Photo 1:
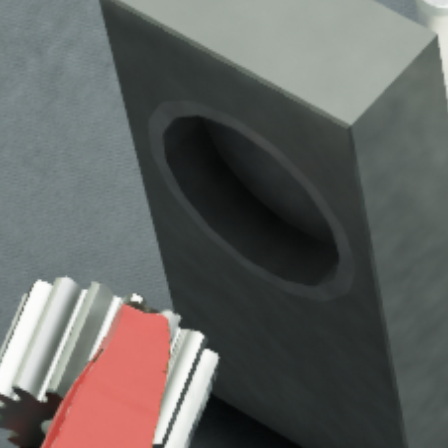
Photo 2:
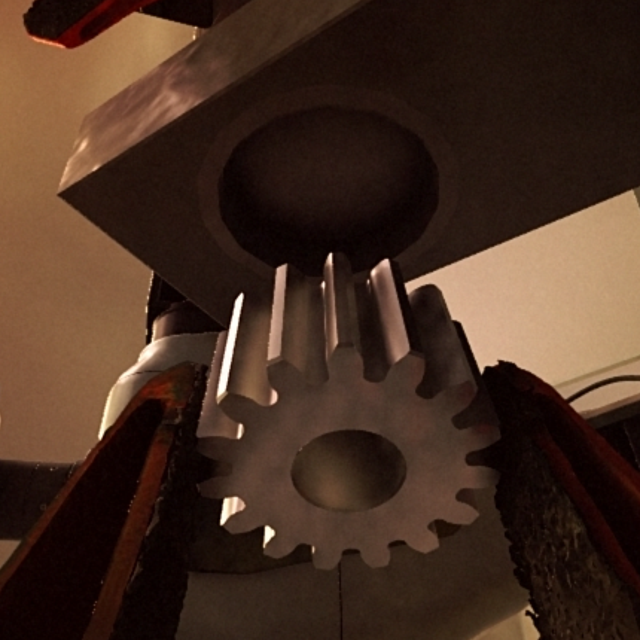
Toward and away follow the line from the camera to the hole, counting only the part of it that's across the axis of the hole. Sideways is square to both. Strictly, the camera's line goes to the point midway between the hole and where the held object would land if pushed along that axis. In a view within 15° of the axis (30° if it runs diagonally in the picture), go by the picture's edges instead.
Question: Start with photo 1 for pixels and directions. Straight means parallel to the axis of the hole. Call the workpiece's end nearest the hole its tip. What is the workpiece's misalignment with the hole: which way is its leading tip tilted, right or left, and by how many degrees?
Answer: Left, 19.9 degrees

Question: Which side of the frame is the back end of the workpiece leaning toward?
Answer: Right

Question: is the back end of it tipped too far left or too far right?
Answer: right

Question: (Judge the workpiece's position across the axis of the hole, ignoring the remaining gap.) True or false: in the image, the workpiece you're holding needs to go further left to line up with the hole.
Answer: False

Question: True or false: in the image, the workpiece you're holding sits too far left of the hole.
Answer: True
